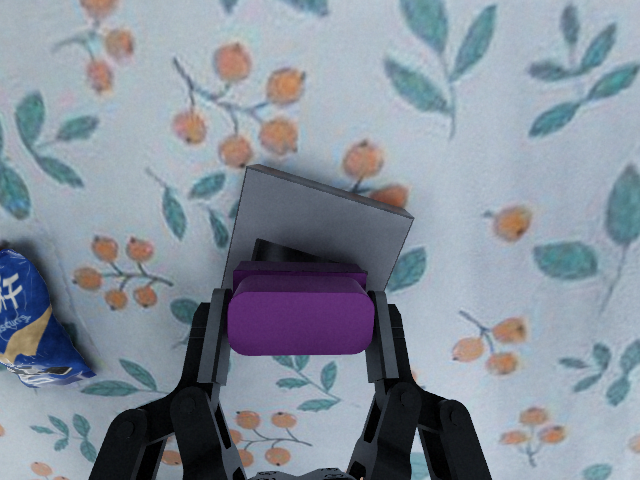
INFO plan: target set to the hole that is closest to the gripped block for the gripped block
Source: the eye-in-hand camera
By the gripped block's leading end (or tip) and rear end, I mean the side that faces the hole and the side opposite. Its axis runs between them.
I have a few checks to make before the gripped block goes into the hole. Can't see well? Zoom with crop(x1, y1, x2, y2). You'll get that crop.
crop(180, 190, 420, 430)
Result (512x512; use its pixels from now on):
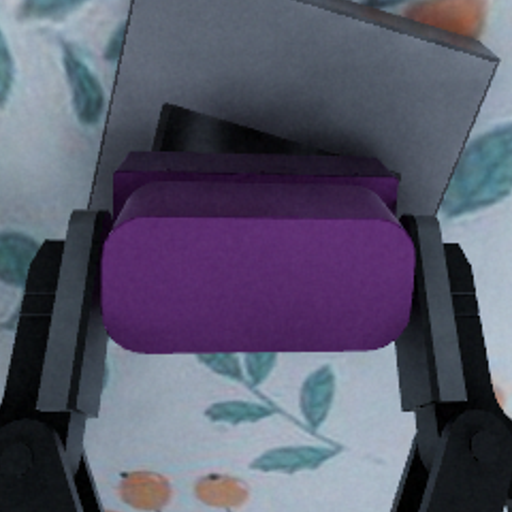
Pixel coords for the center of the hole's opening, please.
(265, 194)
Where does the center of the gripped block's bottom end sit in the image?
(253, 214)
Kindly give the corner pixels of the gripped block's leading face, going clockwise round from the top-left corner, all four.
(127, 150), (379, 156), (370, 273), (126, 272)
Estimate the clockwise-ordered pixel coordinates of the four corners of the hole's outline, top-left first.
(163, 101), (402, 174), (361, 280), (136, 214)
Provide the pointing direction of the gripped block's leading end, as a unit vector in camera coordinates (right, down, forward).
[-0.11, -0.16, 0.98]
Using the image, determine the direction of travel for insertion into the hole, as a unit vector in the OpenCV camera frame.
[0.06, -0.30, 0.95]
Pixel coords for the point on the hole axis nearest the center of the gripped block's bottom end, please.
(261, 211)
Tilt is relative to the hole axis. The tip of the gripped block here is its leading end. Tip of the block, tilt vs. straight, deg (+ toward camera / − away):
-10°
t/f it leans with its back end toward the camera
true
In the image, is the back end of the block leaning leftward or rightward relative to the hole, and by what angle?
Rightward, 7°
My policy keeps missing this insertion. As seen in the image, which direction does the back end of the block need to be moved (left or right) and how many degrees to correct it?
Left, 7 degrees
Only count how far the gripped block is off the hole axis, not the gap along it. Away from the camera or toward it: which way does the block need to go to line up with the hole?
toward
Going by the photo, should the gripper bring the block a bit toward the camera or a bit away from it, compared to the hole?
A bit toward the camera, 1.3 mm.
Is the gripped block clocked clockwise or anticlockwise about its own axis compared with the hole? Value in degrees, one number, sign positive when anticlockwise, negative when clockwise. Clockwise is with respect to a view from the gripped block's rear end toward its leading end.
13
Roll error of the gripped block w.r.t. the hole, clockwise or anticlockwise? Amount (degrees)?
anticlockwise, 13°
